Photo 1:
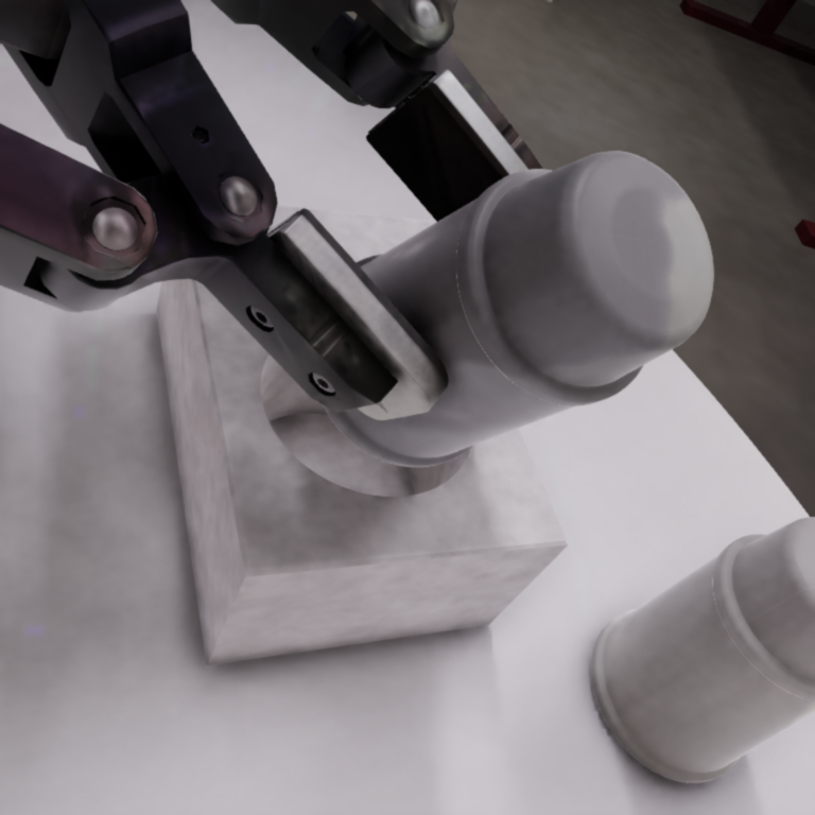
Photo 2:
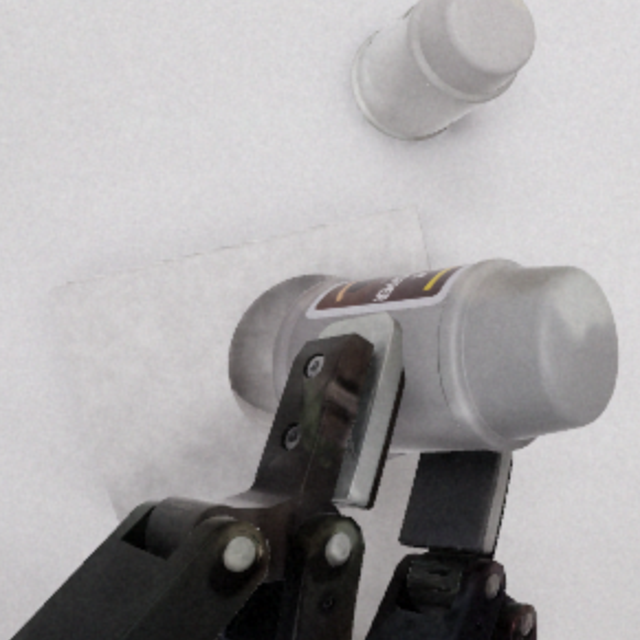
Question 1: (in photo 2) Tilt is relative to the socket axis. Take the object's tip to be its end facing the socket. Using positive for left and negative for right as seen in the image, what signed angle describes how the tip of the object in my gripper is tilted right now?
24°
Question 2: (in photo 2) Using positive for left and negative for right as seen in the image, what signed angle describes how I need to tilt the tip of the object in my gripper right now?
-24°
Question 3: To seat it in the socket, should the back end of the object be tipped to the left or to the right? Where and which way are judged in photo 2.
left
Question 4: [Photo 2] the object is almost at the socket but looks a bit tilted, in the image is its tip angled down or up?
its tip is angled down.
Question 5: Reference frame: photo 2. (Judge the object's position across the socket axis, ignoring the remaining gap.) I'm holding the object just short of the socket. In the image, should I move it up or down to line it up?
down
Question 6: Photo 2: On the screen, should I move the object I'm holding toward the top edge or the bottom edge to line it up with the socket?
bottom
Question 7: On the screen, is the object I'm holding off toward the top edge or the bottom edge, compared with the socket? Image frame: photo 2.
top
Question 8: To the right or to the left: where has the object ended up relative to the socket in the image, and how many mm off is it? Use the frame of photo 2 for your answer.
To the right, 2.5 mm
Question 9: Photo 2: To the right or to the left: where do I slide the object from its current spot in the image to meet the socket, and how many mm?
To the left, 2.5 mm
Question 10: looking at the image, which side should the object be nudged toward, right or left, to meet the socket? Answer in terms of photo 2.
left
